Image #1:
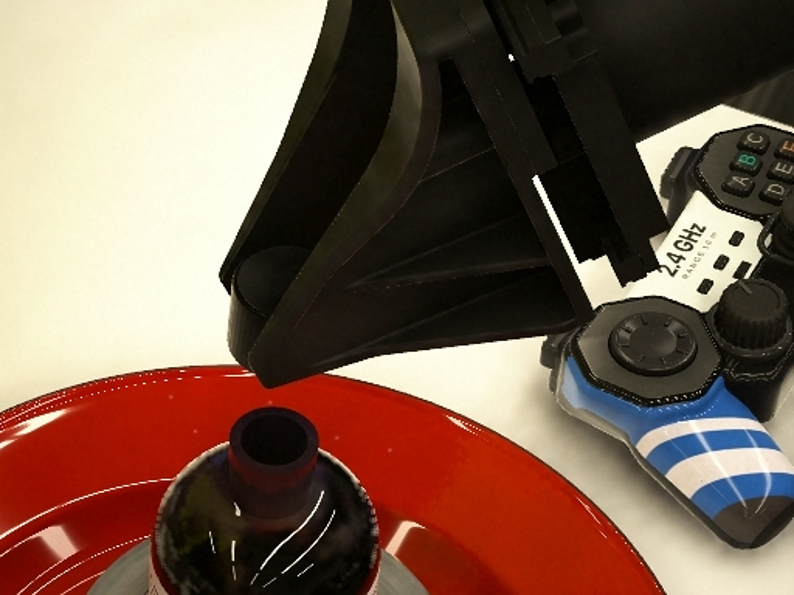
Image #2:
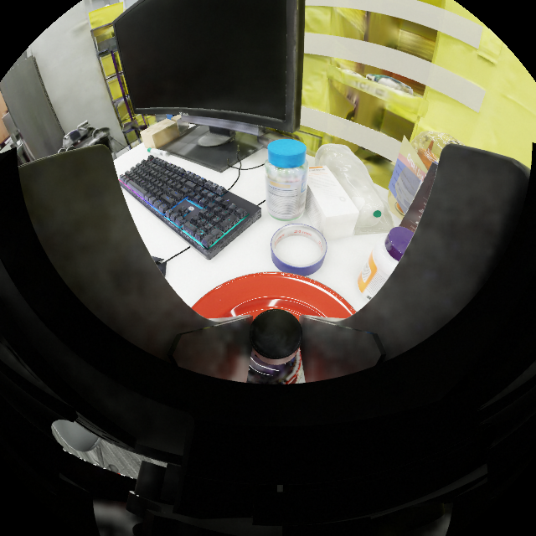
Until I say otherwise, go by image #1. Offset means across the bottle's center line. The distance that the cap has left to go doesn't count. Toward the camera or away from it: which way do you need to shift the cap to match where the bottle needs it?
Toward
